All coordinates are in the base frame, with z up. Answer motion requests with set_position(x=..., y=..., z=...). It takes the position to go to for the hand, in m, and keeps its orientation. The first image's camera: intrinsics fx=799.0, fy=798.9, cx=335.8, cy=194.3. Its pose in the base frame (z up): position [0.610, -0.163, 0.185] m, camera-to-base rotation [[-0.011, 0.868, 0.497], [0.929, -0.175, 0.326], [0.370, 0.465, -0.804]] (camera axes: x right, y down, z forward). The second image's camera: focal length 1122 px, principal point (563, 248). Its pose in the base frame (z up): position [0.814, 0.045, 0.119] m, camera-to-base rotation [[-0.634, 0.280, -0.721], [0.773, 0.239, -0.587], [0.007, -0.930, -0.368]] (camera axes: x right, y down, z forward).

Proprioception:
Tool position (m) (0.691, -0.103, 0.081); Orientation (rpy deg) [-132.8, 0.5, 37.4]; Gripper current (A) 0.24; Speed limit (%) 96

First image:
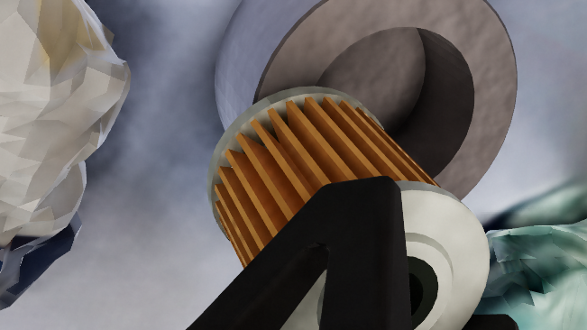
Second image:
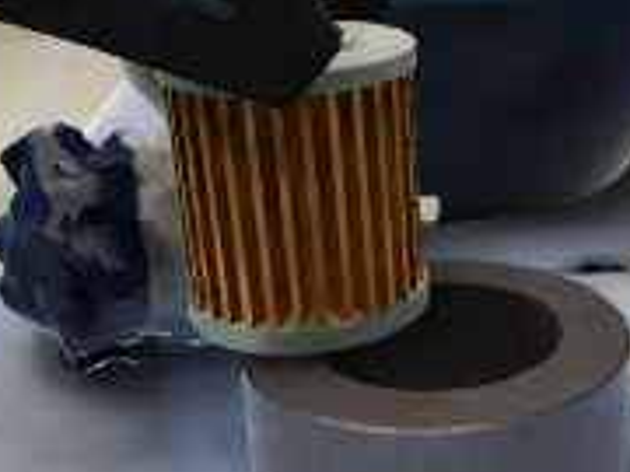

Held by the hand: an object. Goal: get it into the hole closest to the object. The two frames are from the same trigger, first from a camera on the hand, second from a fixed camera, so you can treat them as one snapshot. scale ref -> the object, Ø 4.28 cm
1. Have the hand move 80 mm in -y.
set_position(x=0.691, y=-0.183, z=0.081)
